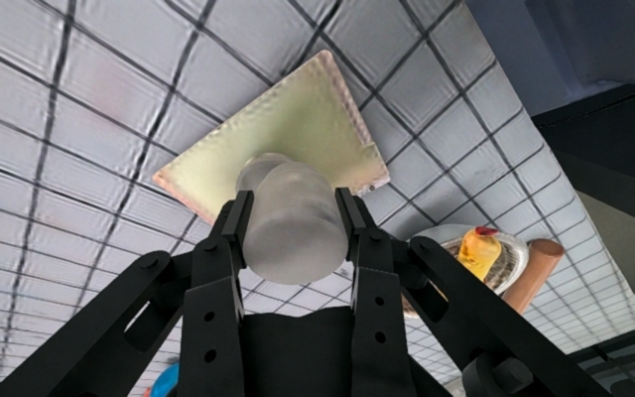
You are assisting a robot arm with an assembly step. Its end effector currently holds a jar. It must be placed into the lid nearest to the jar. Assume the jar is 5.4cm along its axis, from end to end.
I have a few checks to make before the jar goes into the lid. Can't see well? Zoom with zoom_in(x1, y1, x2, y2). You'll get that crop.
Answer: zoom_in(170, 110, 360, 300)
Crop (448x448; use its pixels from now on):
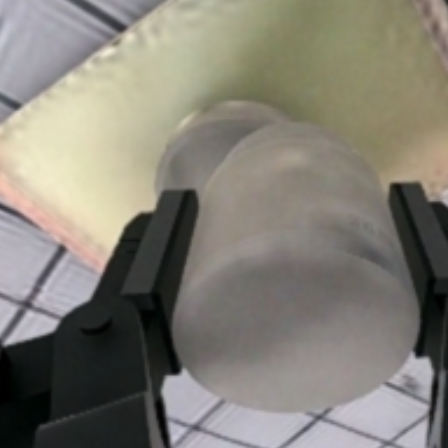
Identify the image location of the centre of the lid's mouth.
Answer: [241, 195]
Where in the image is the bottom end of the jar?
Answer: [295, 191]
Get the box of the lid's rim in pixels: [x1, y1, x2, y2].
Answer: [162, 126, 316, 253]
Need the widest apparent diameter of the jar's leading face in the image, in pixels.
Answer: 150 px
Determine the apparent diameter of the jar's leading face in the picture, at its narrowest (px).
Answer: 127 px
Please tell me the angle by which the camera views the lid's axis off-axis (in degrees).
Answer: 33 degrees
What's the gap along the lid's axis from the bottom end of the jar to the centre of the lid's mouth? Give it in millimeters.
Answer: 2.3 mm
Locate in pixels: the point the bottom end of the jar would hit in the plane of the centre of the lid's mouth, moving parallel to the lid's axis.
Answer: [295, 186]
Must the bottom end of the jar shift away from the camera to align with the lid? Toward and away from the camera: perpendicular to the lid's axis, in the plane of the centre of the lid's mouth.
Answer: yes
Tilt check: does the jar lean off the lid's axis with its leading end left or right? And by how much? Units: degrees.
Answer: 0 degrees
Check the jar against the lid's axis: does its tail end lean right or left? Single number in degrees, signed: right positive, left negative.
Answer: 0
